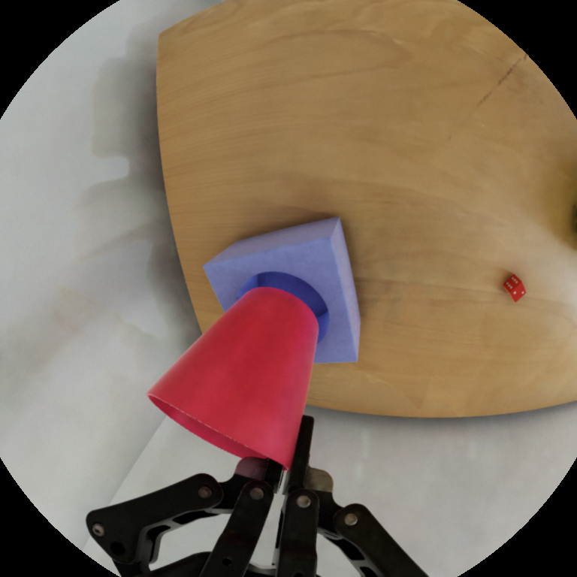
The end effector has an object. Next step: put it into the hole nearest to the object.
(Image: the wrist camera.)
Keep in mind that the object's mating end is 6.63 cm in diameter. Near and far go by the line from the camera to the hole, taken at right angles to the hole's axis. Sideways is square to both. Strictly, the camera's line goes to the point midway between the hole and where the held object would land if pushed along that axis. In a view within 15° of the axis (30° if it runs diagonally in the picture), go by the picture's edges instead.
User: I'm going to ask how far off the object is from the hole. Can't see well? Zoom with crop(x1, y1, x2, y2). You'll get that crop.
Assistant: crop(160, 250, 420, 510)
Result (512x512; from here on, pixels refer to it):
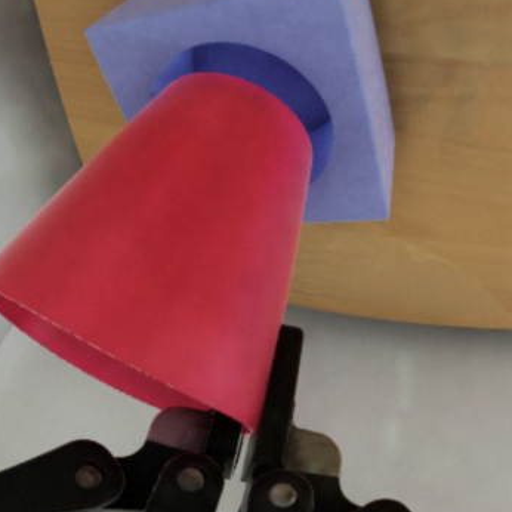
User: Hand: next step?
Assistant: Tilt the object's tail end 8° toward the viewer, pivoting on its leading end. Then push it straight in.
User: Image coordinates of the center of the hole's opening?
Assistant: (237, 129)
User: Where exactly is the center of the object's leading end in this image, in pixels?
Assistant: (231, 139)
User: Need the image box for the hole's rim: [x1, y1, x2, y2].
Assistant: [151, 42, 333, 198]
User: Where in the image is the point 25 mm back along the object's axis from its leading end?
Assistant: (201, 195)
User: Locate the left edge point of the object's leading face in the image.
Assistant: (158, 99)
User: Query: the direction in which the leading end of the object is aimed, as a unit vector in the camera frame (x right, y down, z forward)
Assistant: [0.33, -0.60, 0.73]
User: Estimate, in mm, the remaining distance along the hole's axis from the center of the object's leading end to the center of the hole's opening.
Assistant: 6 mm
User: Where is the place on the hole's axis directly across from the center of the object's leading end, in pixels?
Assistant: (231, 140)
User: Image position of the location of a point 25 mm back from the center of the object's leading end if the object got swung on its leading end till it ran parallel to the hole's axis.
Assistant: (204, 189)
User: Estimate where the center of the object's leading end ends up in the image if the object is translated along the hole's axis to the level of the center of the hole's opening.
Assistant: (237, 128)
